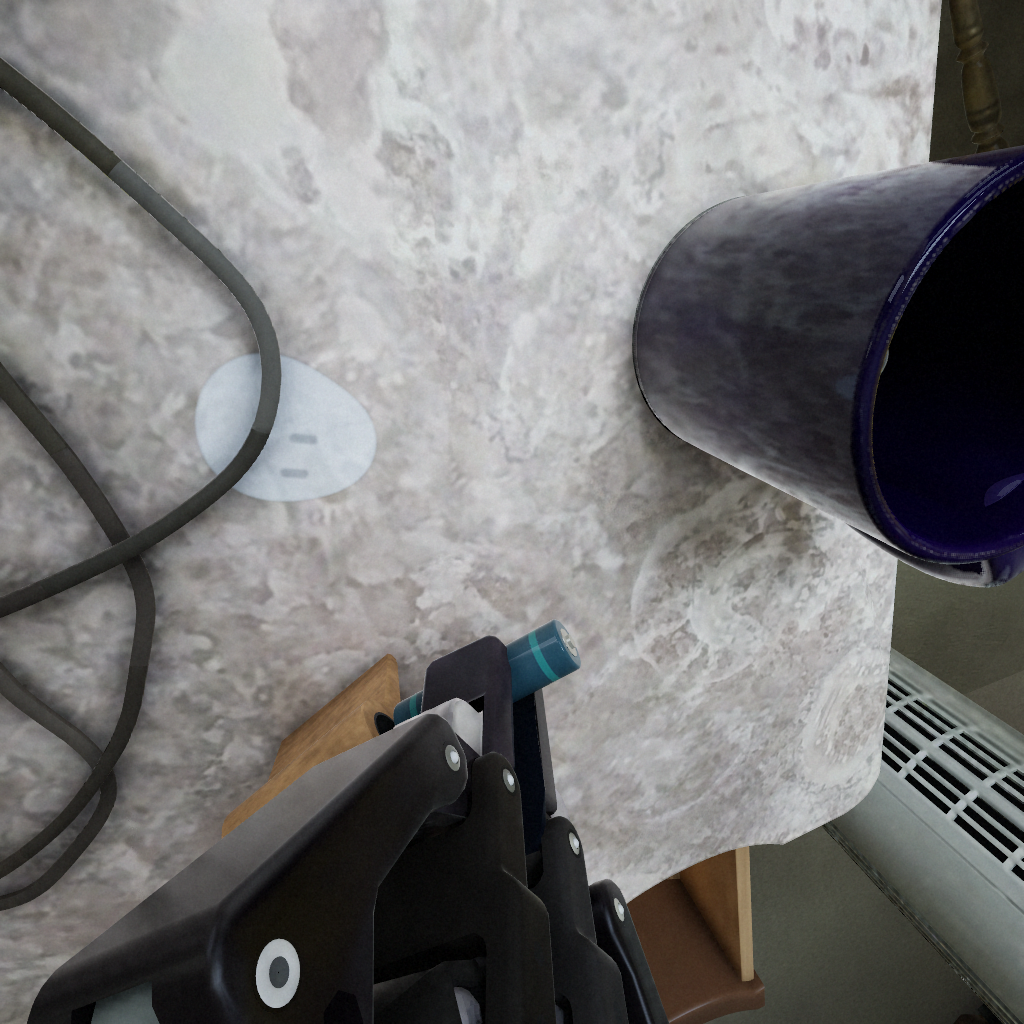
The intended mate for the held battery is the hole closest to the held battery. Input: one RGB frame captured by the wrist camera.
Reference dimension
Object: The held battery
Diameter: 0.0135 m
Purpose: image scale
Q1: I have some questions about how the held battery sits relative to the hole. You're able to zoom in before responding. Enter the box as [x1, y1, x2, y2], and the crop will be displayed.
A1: [350, 570, 590, 810]
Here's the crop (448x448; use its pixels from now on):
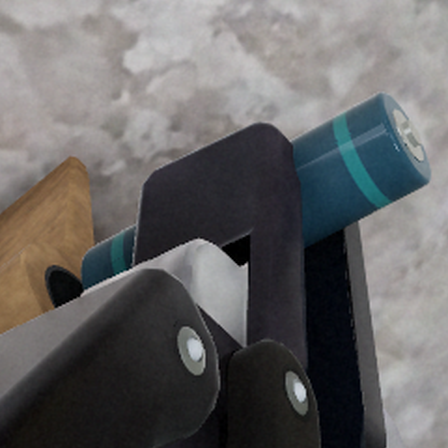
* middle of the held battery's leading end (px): [106, 295]
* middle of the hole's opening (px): [82, 311]
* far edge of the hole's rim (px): [96, 300]
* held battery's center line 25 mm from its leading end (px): [254, 216]
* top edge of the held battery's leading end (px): [84, 251]
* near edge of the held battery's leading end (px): [86, 310]
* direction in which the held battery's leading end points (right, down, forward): [-0.84, 0.50, 0.20]
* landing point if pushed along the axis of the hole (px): [78, 318]
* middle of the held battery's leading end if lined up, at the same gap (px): [109, 289]
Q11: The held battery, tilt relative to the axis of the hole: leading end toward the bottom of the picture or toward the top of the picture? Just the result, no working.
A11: up
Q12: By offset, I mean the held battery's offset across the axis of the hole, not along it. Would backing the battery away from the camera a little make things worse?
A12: No
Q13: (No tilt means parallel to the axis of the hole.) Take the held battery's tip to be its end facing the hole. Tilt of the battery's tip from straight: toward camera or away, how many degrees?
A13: Away, 10°
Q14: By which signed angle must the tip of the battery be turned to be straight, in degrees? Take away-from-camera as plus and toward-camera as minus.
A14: -10°
